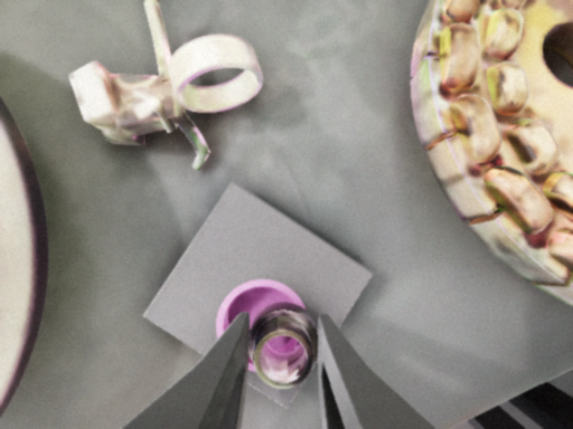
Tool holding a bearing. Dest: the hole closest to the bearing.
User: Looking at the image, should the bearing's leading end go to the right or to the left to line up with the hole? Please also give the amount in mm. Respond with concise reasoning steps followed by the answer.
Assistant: Leading end at (283, 334), hole at (262, 325)
Gap along the axis ≈ 3.8 mm
Pushed straight in, it lands at (283, 330)
Its miss has a component of 21.3 px to the right
Scale that way ≈ 2.63 px/mm
Offset = 21.3 / 2.63 = 8.1 mm
Answer: 8.1 mm left
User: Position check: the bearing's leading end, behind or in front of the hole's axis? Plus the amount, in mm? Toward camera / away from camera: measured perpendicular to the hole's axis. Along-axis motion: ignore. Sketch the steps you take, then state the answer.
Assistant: Leading end at (283, 334), hole at (262, 325)
Gap along the axis ≈ 3.8 mm
Pushed straight in, it lands at (283, 330)
Its miss has a component of 4.4 px away from the viewer
Scale that way ≈ 2.64 px/mm
Offset = 4.4 / 2.64 = 1.7 mm
Answer: 1.7 mm behind
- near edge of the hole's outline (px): (264, 286)
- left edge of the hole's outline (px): (223, 324)
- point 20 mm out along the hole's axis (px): (259, 347)
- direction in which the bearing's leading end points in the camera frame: [0.00, -0.01, 1.00]
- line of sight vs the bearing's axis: 22°
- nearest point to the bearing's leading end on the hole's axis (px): (261, 329)
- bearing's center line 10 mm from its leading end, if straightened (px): (284, 345)
